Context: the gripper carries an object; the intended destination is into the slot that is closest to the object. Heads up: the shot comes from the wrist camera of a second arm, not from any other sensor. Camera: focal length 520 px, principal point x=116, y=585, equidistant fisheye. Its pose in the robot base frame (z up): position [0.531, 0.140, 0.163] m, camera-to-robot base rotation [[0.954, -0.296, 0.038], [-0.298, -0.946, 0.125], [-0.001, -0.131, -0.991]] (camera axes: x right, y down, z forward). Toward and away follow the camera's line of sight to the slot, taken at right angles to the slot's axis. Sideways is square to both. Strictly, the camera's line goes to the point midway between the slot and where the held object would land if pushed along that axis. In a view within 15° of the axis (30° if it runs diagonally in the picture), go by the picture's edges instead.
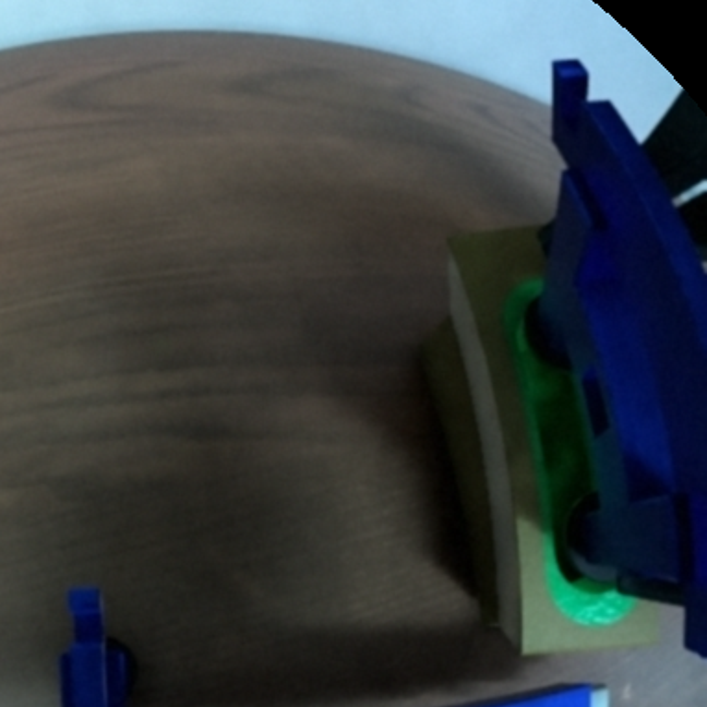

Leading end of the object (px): x=585, y=432
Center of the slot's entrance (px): x=582, y=442
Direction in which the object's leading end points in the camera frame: [0.61, -0.08, 0.79]
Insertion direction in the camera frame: [0.58, -0.07, 0.81]
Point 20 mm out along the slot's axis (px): x=603, y=426
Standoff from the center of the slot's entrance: 4.0 mm
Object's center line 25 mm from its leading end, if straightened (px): x=613, y=409
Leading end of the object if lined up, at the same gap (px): x=586, y=439
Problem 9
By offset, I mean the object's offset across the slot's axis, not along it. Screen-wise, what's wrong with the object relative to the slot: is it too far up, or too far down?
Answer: It's too far up on the screen.
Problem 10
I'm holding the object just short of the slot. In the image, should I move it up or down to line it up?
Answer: down
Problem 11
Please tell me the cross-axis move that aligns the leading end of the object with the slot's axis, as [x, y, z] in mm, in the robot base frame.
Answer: [-0.5, -1.7, -0.4]
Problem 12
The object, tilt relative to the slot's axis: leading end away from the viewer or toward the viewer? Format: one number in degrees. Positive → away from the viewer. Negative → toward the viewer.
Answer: 2
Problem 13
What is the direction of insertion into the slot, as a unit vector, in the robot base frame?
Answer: [0.60, 0.00, -0.80]
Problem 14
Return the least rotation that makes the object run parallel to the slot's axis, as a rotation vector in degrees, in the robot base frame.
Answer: [0, 3, 0]
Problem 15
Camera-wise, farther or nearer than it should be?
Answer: Farther
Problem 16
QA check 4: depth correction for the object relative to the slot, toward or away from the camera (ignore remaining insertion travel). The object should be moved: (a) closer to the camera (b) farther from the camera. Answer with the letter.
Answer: a
